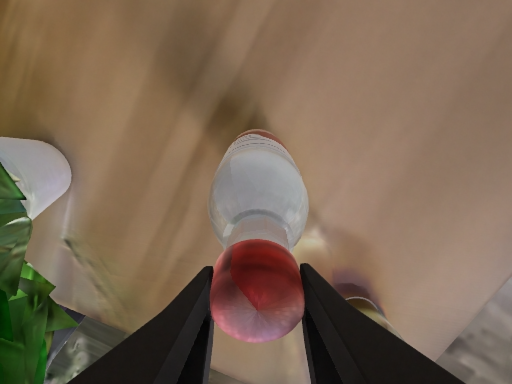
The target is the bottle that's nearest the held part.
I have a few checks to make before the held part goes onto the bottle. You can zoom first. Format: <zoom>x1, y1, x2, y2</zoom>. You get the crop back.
<zoom>210, 200, 370, 360</zoom>
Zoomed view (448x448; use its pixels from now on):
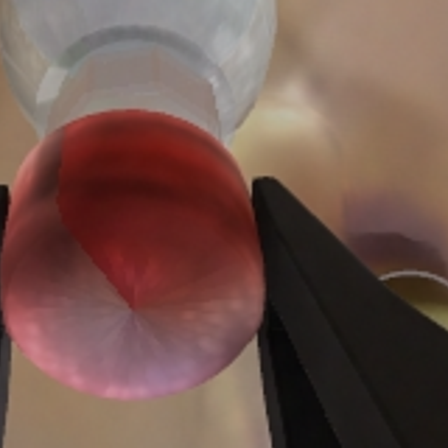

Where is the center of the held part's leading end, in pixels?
[131, 211]

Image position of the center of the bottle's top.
[135, 166]

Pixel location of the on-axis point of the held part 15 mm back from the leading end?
[133, 296]

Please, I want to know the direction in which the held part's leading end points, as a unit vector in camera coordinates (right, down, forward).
[-0.02, -0.42, 0.91]

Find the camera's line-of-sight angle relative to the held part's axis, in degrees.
39.7°

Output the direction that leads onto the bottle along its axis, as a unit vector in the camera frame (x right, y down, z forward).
[0.00, -0.29, 0.96]

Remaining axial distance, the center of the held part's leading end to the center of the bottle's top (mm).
9 mm

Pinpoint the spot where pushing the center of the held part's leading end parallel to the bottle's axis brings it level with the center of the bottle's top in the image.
[130, 176]

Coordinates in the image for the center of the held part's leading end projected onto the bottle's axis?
[136, 201]

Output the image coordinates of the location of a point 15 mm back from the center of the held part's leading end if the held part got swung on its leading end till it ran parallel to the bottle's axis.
[131, 282]

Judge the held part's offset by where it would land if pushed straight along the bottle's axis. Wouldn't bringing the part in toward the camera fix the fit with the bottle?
Yes

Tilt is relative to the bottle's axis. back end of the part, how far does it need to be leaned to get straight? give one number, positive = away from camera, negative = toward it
-7.7°

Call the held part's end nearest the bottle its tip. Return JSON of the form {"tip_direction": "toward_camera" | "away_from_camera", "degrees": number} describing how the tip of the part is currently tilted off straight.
{"tip_direction": "toward_camera", "degrees": 7.7}

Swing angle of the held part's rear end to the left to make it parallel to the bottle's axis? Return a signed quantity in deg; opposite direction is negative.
0.9

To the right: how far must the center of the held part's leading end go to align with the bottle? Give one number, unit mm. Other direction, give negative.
1

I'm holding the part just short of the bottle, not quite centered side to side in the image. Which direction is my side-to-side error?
Leftward.

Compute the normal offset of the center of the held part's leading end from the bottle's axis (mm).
2 mm
